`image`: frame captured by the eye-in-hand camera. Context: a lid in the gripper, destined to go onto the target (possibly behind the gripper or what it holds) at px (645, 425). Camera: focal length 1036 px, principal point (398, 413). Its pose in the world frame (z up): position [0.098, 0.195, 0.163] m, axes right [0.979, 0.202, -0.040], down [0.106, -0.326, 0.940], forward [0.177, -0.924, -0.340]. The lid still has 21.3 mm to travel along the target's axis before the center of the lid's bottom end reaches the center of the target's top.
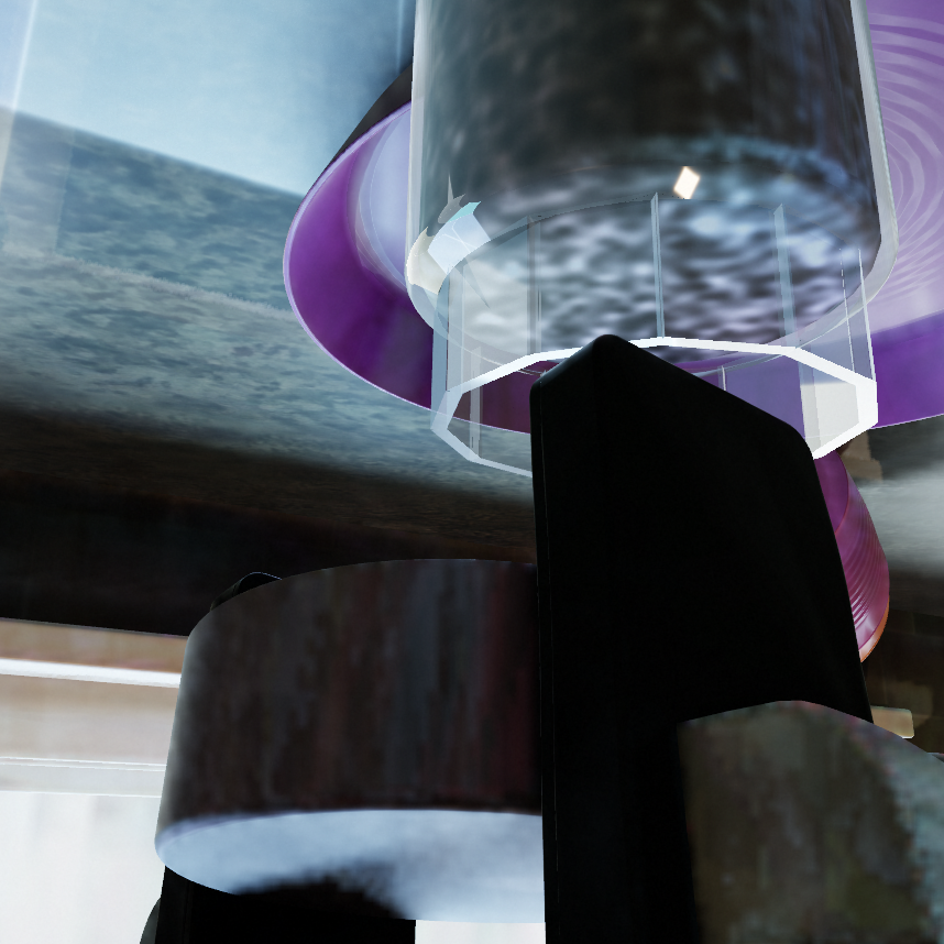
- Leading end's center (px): (457, 675)
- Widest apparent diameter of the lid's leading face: 551 px
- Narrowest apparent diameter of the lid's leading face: 195 px
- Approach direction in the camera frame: [0.04, -0.94, 0.34]
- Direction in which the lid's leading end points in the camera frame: [0.04, -0.83, 0.55]
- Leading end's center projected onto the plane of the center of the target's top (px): (462, 422)
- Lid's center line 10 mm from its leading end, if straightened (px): (454, 810)
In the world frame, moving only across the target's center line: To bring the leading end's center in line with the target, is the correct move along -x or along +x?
+x
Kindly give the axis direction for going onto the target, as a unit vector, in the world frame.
[0.00, 0.00, -1.00]
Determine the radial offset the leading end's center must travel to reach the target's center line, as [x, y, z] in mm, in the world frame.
[15.0, 4.1, 0.0]
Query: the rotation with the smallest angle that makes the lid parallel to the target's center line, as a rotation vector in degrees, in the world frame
[13, 3, 0]
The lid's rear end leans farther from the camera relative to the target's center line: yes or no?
No
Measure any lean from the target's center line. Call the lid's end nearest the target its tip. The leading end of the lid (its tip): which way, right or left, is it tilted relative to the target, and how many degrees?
Left, 1.8°
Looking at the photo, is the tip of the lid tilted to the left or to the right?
To the left.
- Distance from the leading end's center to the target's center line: 0.0156 m
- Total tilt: 13.8°
